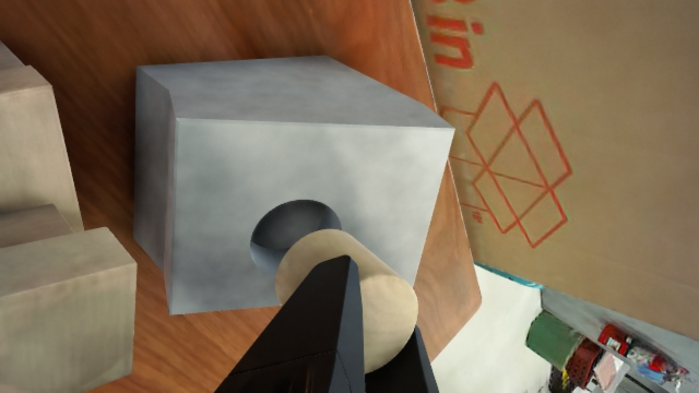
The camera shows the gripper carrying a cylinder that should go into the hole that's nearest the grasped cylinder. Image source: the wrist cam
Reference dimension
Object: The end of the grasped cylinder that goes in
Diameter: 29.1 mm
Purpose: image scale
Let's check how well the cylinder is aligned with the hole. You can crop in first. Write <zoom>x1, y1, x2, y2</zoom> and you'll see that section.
<zoom>150, 103, 440, 393</zoom>
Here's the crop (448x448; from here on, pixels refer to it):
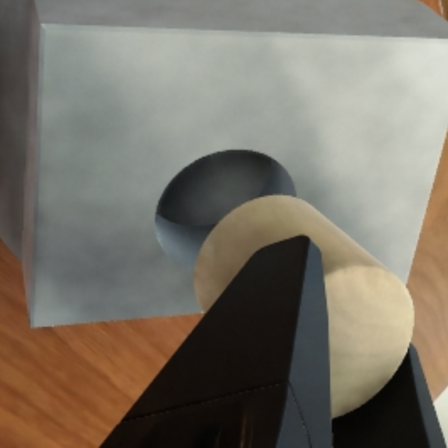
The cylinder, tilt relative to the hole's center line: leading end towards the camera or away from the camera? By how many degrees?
away, 3°
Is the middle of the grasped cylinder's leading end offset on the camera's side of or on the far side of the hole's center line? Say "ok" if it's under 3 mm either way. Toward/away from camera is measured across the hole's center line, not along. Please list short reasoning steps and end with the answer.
Leading end at (262, 263), hole at (227, 213)
Gap along the axis ≈ 17.6 mm
Pushed straight in, it lands at (238, 214)
Its miss has a component of 5.9 px away from the camera
Scale that way ≈ 3.86 px/mm
Offset = 5.9 / 3.86 = 1.5 mm
So: ok
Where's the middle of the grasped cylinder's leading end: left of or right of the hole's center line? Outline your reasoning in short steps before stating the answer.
Leading end at (262, 263), hole at (227, 213)
Gap along the axis ≈ 17.6 mm
Pushed straight in, it lands at (238, 214)
Its miss has a component of 9.0 px right
Scale that way ≈ 4.84 px/mm
Offset = 9.0 / 4.84 = 1.9 mm
So: right
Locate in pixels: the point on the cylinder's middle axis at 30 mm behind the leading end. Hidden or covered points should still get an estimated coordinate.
(343, 344)
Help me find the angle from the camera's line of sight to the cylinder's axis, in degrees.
39°
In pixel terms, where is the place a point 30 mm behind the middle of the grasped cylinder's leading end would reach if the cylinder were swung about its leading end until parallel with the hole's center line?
(316, 369)
